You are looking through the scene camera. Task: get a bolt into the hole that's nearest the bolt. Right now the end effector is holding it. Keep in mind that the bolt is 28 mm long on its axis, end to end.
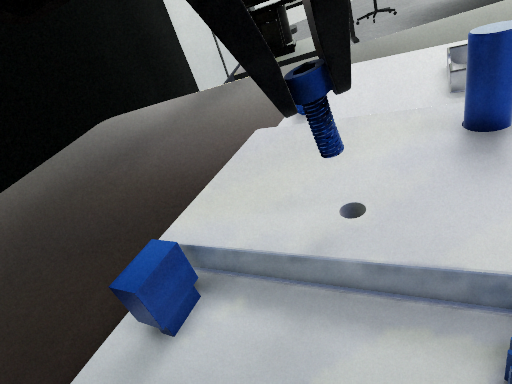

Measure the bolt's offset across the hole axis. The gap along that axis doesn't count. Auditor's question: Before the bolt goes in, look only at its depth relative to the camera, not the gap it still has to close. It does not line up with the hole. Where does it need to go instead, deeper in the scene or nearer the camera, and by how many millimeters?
Nearer the camera, 3.6 mm

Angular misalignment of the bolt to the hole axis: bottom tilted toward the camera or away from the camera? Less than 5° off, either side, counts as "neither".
neither

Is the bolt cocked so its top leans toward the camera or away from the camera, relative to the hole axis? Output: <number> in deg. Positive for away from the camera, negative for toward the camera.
-2

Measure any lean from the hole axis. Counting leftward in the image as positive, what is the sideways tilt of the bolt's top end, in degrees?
7°

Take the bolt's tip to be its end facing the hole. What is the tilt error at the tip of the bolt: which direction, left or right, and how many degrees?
Right, 7°

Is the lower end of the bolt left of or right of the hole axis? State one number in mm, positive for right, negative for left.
-2.6

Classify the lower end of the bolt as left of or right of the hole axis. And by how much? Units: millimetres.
left, 2.6 mm
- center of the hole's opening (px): (352, 210)
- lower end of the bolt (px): (332, 152)
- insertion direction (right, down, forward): [0.30, 0.81, 0.50]
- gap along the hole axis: 21.6 mm
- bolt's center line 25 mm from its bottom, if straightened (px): (316, 75)
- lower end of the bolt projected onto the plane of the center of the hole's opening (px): (343, 205)
